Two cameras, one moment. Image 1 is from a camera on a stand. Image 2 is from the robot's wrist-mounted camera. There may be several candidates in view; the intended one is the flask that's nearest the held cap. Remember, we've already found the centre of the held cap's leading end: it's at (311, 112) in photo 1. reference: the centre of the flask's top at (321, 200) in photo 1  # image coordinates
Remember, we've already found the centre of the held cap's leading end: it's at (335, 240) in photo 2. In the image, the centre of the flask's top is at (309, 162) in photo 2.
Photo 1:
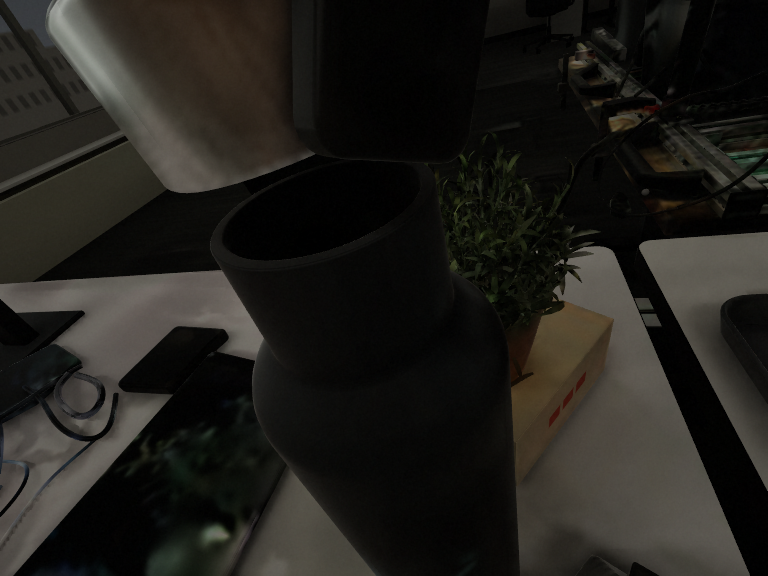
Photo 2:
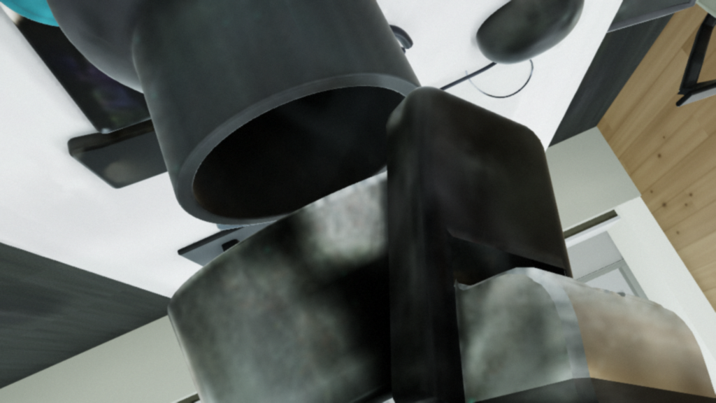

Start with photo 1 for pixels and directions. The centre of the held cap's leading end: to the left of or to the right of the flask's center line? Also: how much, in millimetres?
Right, 3.8 mm

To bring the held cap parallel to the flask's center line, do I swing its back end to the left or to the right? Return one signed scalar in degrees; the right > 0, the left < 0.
7

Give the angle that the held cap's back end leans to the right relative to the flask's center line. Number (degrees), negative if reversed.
-7
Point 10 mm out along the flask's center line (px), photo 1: (304, 153)
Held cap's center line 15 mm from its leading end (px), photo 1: (267, 16)
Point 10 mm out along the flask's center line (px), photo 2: (329, 209)
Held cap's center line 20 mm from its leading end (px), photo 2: (388, 353)
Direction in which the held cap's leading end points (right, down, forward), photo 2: [-0.43, -0.87, 0.23]
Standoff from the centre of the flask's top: 16.7 mm
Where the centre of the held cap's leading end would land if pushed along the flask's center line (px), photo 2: (300, 156)
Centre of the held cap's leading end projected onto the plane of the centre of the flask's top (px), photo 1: (338, 196)

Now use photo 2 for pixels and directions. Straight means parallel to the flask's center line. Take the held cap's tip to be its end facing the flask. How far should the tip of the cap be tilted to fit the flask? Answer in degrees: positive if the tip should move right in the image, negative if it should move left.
+3°

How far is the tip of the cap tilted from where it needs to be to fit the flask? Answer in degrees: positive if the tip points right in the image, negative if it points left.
-3°
